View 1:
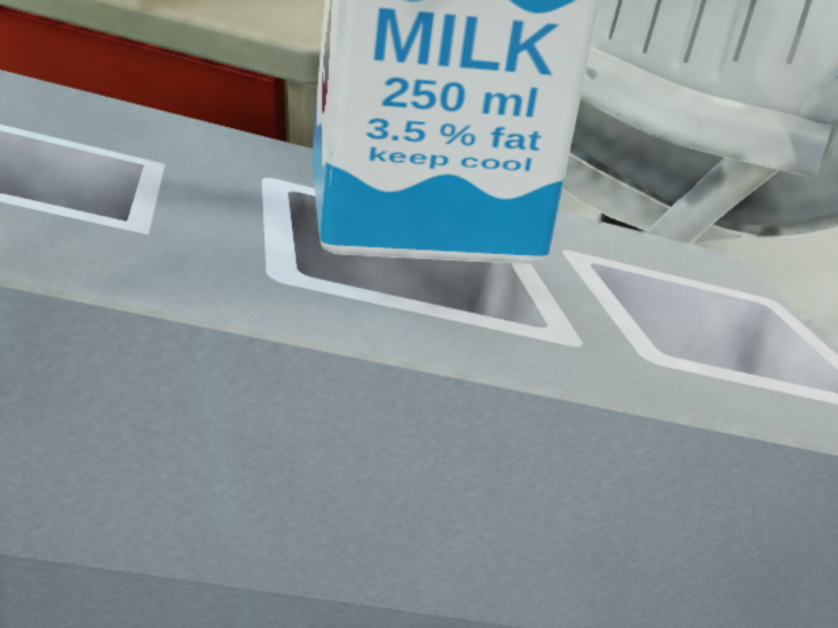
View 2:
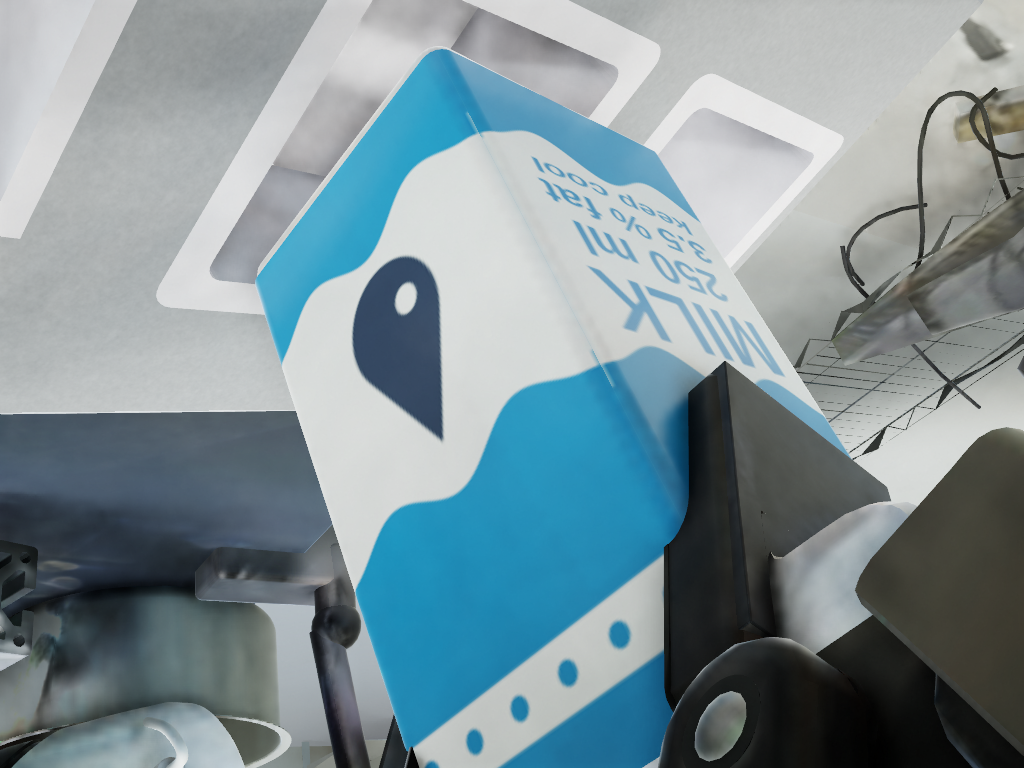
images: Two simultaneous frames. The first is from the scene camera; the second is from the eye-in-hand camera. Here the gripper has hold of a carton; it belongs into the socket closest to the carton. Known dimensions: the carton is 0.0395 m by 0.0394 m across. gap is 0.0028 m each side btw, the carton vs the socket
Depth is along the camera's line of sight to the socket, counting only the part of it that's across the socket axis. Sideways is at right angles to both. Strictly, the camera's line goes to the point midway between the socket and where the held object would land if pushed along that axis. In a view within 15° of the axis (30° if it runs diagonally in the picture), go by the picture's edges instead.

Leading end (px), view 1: (421, 217)
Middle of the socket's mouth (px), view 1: (409, 254)
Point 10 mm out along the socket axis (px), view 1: (425, 204)
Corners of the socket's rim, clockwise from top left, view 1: (287, 188), (495, 239), (552, 330), (297, 274)
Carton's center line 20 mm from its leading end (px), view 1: (435, 112)
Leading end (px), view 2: (453, 205)
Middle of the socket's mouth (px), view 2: (424, 169)
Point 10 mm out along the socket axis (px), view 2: (463, 219)
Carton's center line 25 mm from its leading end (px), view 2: (524, 353)
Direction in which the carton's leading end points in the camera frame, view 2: [-0.36, -0.77, 0.53]
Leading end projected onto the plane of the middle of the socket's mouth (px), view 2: (424, 168)
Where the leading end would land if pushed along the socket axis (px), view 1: (409, 254)
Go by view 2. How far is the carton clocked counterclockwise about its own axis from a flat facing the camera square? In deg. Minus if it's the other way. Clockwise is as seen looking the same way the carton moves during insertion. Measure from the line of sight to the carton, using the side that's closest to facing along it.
33.6
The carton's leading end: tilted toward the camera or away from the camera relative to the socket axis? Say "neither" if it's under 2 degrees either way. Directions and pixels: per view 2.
Away
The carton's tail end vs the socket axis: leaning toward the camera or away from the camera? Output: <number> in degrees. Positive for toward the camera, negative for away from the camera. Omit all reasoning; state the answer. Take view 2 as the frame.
7.4
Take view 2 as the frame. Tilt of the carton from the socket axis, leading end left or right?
Right
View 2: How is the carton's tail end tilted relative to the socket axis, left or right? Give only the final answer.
Left
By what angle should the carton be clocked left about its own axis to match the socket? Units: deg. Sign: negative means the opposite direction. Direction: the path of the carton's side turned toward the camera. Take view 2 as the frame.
0.4
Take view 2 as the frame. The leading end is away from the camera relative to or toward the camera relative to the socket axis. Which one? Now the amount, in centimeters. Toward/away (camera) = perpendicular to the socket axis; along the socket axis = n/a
0.01 cm toward
